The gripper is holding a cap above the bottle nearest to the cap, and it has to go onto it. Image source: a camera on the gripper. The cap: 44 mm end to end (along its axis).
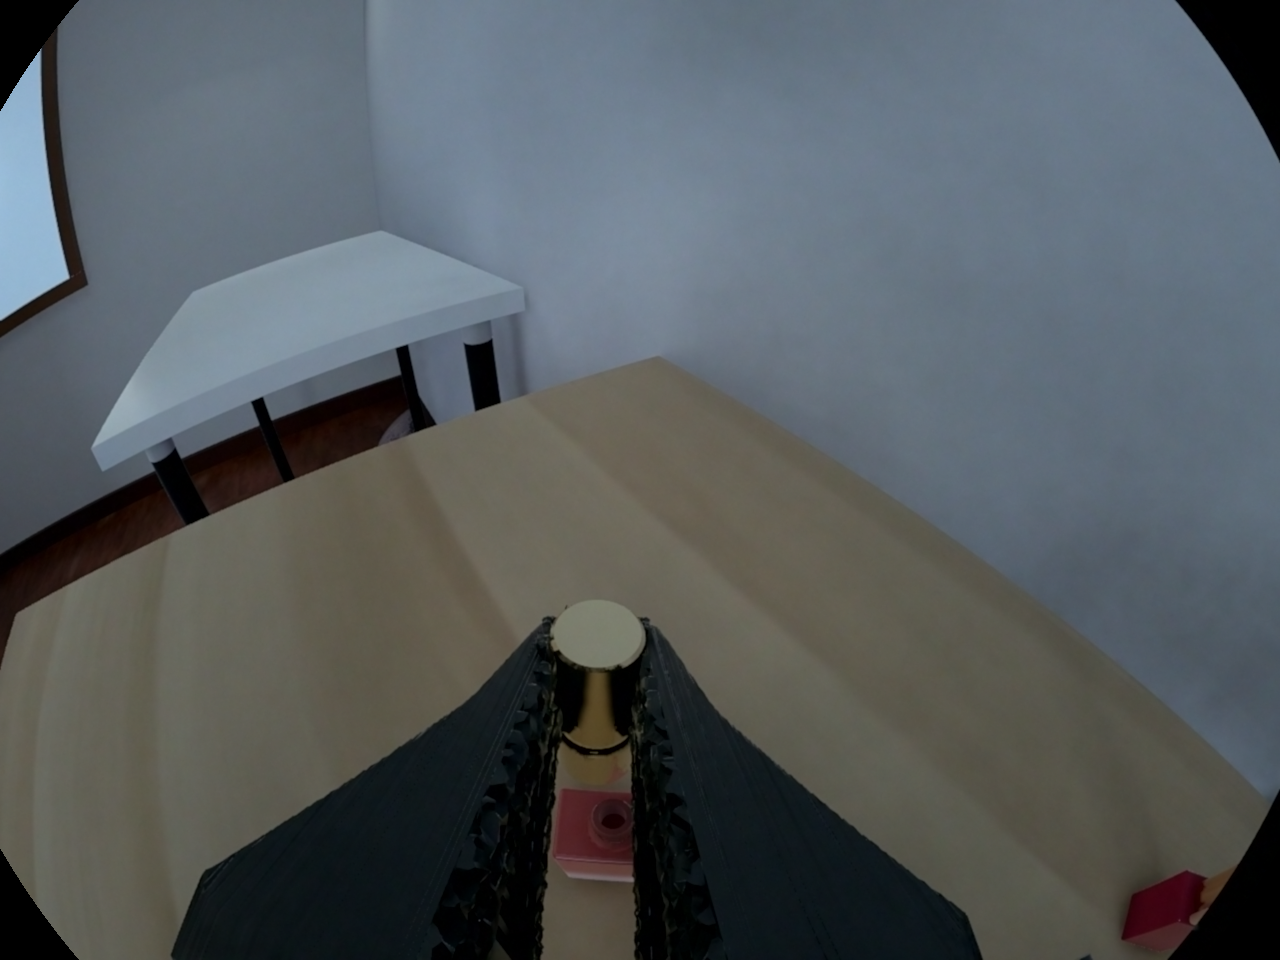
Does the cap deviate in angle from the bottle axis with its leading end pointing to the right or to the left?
Left
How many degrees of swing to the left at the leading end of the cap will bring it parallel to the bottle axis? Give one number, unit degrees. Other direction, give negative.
-4
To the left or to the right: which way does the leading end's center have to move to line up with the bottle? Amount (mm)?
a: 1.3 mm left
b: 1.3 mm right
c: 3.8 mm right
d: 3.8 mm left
b
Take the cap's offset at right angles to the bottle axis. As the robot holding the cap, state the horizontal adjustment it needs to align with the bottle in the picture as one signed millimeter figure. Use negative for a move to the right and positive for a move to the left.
-1.3 mm
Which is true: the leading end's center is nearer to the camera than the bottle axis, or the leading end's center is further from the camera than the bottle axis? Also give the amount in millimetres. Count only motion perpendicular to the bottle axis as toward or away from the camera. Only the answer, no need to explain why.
10.9 mm further
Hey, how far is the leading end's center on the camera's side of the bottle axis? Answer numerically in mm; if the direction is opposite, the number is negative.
-10.9
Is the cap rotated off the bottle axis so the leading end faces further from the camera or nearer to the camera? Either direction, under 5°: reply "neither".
neither
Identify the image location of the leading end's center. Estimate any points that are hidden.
(596, 750)
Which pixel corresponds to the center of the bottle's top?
(612, 816)
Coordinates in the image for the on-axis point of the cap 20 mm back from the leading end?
(596, 707)
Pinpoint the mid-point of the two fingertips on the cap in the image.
(599, 644)
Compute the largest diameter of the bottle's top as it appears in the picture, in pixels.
42
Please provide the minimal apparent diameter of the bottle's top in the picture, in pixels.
37
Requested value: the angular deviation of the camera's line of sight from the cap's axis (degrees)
26
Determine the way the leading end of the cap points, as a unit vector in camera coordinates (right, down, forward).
[-0.07, 0.83, 0.55]
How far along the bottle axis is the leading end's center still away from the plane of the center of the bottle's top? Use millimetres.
Unclear when looking along the axis: roughly 10 to 24 mm. A side view would help.
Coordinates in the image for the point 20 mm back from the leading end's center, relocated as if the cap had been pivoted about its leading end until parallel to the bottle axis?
(590, 712)
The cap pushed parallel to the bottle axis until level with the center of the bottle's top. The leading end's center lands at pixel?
(601, 778)
